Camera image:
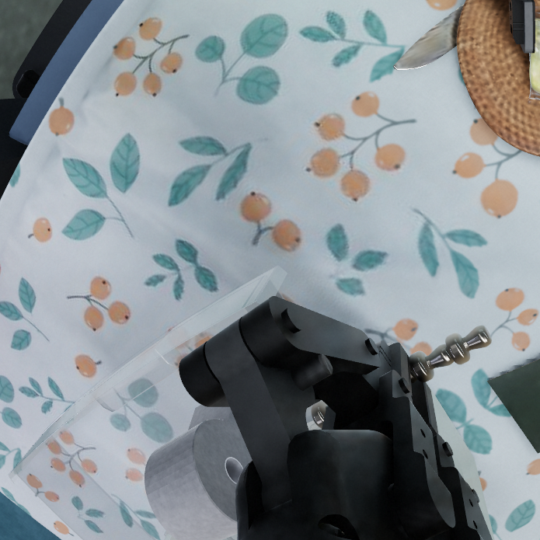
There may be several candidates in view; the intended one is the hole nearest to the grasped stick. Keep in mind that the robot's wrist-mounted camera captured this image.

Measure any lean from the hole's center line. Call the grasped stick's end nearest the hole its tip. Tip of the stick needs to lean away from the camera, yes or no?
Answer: No

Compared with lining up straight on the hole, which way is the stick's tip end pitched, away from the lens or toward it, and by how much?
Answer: Away from the lens, 7°

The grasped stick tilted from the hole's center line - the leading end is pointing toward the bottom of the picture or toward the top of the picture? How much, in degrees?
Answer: Up, 2 degrees

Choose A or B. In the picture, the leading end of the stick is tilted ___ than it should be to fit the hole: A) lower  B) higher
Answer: B
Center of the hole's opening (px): [235, 470]
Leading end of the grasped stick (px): [318, 417]
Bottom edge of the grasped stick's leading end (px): [324, 430]
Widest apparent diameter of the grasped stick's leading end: 28 px
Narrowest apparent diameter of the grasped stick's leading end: 14 px
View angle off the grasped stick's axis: 61 degrees
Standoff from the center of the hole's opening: 50 mm
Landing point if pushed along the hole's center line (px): [230, 462]
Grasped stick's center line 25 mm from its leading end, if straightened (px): [368, 390]
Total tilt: 7 degrees
